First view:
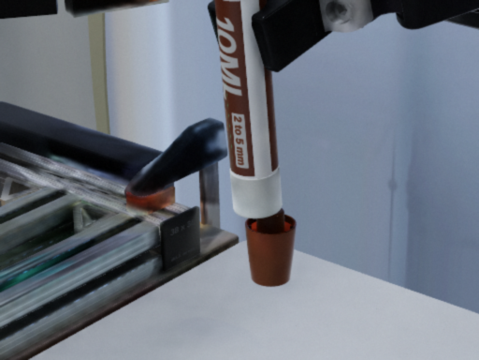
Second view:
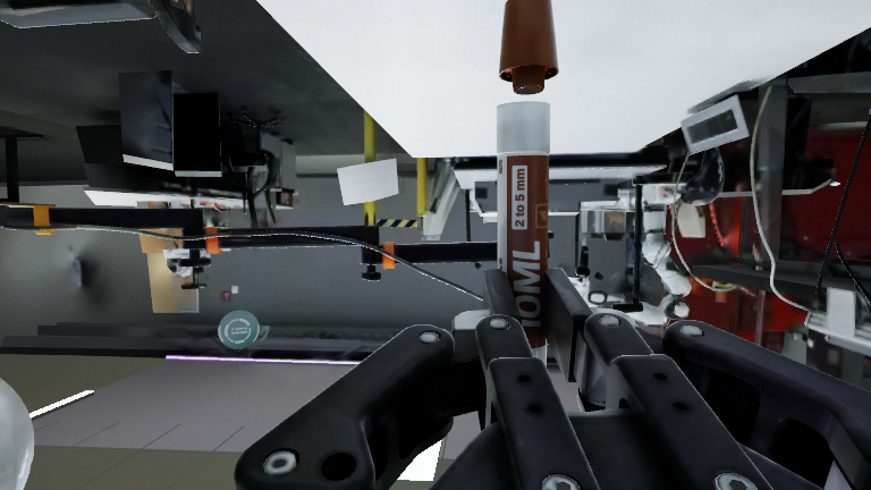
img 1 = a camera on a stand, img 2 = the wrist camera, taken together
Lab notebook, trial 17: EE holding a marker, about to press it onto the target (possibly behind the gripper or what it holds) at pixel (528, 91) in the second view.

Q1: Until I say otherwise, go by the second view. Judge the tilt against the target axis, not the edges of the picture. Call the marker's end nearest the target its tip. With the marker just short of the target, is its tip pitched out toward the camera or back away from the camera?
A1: Out toward the camera

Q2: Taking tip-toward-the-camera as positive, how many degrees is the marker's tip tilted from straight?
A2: 5 degrees

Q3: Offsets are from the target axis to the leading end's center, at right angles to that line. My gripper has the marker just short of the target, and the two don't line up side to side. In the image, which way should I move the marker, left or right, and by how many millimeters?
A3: Right, 2 mm

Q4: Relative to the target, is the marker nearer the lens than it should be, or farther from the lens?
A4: Farther
